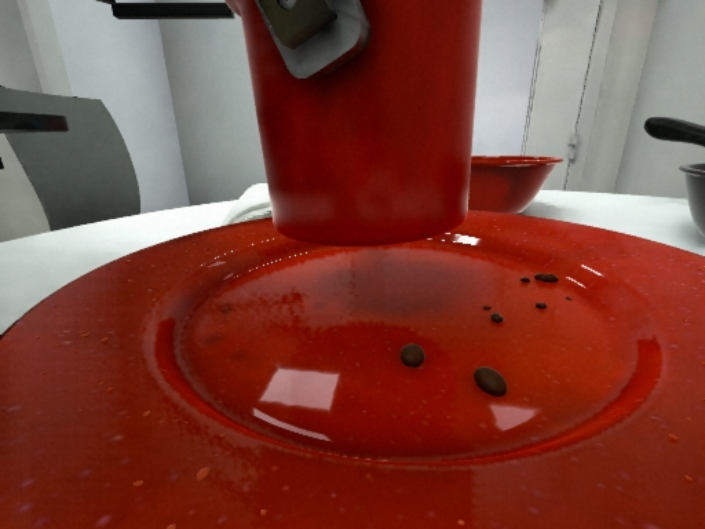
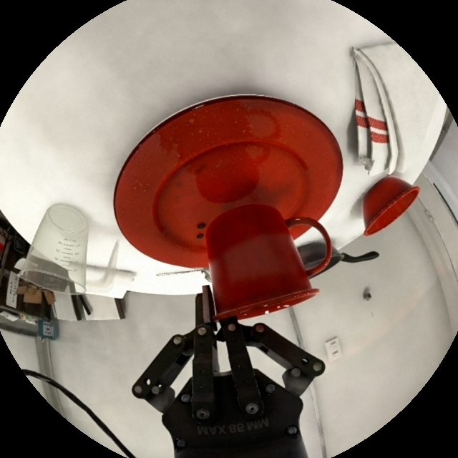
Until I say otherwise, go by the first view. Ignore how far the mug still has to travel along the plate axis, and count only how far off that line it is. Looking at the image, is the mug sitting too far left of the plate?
Yes
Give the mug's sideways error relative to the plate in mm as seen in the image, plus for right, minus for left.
-1 mm
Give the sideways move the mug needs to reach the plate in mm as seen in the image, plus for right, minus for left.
+1 mm
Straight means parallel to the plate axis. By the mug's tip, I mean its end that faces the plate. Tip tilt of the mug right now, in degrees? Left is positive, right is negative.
-2.5°
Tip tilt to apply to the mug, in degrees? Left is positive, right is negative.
+2.5°
